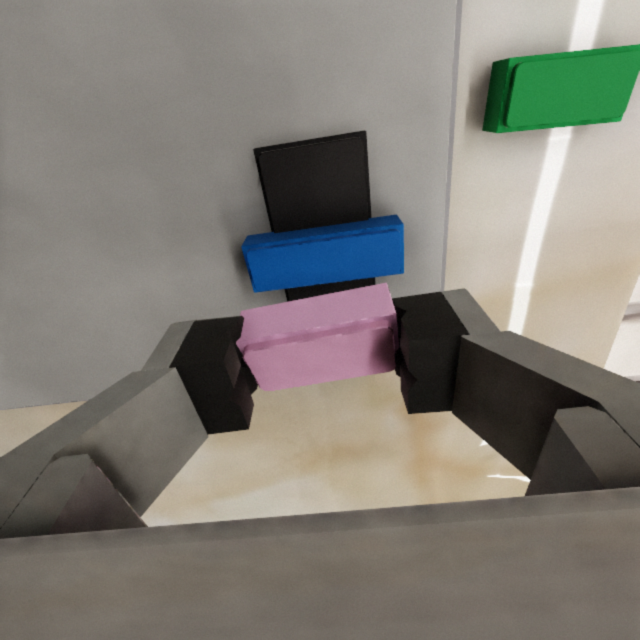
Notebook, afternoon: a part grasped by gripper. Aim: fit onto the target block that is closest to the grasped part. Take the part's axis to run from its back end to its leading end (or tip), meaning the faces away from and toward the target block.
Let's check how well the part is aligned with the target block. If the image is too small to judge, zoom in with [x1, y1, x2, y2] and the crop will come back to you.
[200, 90, 540, 430]
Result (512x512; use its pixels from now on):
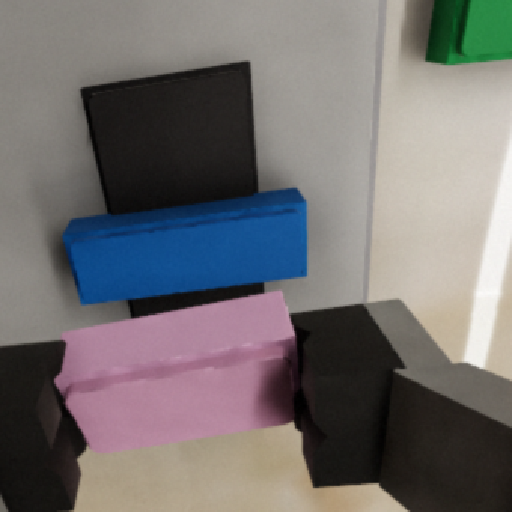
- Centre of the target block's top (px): (187, 260)
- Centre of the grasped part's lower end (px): (180, 351)
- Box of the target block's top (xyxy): [66, 209, 304, 305]
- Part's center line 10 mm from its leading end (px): (182, 401)
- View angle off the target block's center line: 23°
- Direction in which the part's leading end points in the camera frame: [-0.04, -0.67, 0.74]
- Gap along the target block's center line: 30.2 mm
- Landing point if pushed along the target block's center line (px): (179, 269)
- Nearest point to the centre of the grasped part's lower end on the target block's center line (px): (191, 340)
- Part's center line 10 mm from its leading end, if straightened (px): (180, 392)

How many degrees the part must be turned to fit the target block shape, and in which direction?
4° clockwise

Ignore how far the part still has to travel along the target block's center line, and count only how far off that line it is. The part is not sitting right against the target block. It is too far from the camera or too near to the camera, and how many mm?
Too far from the camera, by 1.9 mm.

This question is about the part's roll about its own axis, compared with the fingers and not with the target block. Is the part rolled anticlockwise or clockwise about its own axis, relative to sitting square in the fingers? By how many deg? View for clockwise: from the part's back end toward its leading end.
Anticlockwise, 5°

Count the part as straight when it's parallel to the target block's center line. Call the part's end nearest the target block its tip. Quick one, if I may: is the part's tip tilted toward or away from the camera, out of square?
Toward

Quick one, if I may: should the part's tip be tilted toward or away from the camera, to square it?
Away

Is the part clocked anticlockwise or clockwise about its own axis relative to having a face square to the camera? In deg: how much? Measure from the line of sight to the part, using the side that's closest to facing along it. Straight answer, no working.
Anticlockwise, 10°
